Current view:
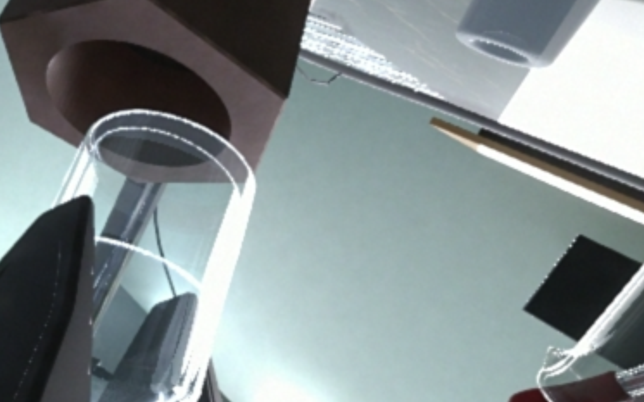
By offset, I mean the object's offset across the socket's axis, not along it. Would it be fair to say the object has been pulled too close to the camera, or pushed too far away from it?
pushed
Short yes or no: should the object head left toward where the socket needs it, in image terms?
Yes
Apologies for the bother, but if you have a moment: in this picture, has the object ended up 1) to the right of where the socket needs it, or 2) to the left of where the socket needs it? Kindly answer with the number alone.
1
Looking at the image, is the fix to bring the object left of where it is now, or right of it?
The fix is to bring it left.
